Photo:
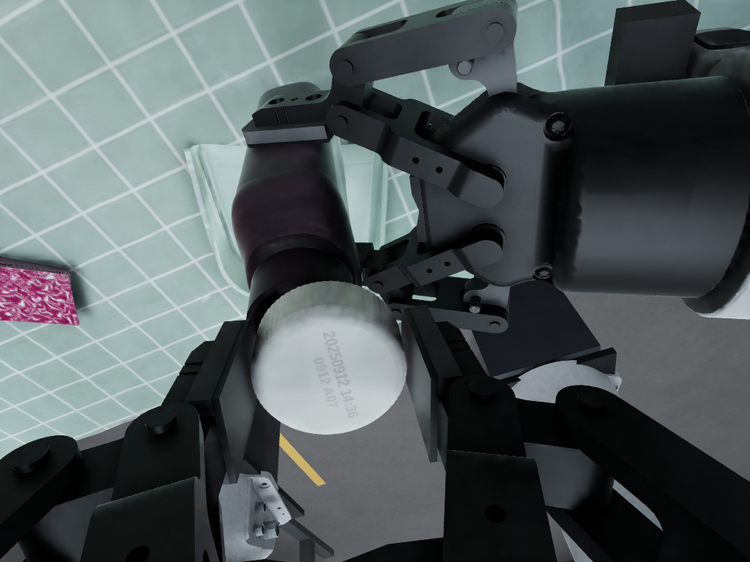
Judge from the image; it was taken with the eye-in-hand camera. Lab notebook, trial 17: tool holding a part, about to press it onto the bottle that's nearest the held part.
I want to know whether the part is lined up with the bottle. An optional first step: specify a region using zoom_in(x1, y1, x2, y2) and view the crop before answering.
zoom_in(180, 210, 440, 470)
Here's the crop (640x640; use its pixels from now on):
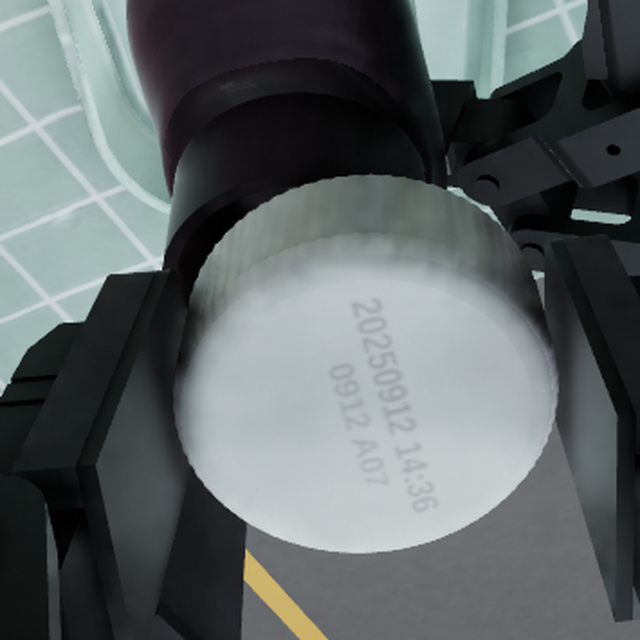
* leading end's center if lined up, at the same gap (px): (300, 356)
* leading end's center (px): (367, 330)
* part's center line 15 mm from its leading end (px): (370, 410)
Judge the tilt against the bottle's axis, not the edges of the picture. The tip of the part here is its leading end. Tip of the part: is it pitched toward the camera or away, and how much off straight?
Away, 13°
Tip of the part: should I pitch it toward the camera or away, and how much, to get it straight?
Toward, 13°
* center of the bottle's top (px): (301, 280)
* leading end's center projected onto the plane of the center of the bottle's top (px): (363, 255)
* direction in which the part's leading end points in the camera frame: [-0.11, -0.44, 0.89]
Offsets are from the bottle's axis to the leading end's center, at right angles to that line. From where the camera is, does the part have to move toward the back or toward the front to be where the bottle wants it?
back
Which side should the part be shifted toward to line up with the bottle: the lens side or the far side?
the far side
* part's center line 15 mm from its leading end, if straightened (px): (373, 433)
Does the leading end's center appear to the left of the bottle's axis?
no
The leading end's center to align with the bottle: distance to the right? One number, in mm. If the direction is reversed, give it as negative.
-7.9
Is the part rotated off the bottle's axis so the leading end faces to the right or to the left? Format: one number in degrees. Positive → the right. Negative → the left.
1
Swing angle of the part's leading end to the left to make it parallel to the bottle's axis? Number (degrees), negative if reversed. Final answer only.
1
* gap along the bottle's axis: 12.9 mm
